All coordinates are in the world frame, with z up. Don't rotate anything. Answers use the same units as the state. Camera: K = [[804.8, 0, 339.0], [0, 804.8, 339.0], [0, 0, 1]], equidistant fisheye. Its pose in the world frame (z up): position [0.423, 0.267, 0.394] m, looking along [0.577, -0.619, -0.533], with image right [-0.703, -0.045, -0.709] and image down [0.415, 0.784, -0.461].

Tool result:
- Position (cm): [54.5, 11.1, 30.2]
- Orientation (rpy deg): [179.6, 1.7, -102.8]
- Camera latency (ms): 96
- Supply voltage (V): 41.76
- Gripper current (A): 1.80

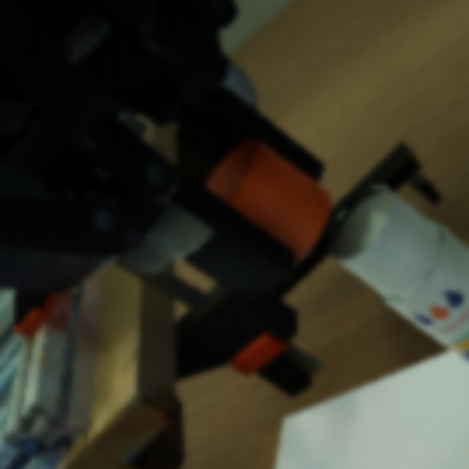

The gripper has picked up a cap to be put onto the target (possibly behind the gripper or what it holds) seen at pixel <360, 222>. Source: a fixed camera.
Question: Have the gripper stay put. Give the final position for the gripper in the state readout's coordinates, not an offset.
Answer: [54.5, 11.1, 30.2]

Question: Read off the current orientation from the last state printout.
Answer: [179.6, 1.7, -102.8]
